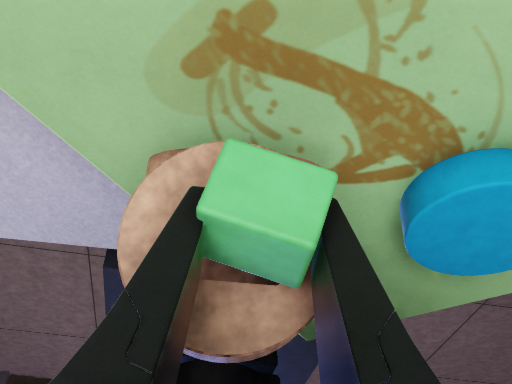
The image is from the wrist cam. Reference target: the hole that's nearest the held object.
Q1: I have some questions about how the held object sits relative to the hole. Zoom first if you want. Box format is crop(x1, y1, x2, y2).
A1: crop(120, 84, 420, 384)
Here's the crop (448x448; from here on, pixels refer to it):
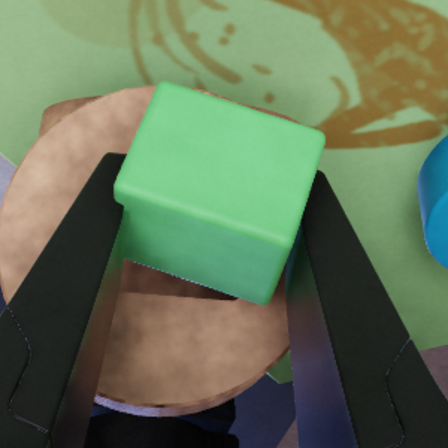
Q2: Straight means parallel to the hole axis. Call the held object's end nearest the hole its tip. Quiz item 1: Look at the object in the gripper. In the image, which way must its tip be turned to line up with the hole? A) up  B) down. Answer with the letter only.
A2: A
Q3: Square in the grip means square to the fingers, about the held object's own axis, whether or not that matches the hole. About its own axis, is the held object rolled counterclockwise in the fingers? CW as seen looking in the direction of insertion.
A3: no
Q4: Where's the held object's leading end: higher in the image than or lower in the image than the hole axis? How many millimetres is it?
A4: higher, 0.3 mm
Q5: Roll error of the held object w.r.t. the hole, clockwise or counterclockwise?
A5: clockwise
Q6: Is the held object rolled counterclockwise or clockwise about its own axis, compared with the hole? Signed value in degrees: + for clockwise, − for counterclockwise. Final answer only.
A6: +15
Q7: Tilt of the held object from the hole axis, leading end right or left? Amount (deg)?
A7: left, 1°
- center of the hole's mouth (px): [163, 235]
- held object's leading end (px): [209, 231]
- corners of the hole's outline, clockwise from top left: [90, 172], [246, 186], [239, 301], [76, 288]
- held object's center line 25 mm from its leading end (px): [221, 163]
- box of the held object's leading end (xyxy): [114, 158, 300, 309]
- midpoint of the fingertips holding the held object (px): [199, 179]
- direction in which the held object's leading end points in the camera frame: [-0.07, 0.47, 0.88]
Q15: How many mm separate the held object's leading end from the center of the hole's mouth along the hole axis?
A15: Hard to tell from nearly end-on: about 0 to 14 mm. A look from the side would settle it.
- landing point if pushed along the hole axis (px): [208, 234]
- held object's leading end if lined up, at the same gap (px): [163, 232]
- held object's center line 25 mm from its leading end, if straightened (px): [219, 186]
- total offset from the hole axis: 7.8 mm
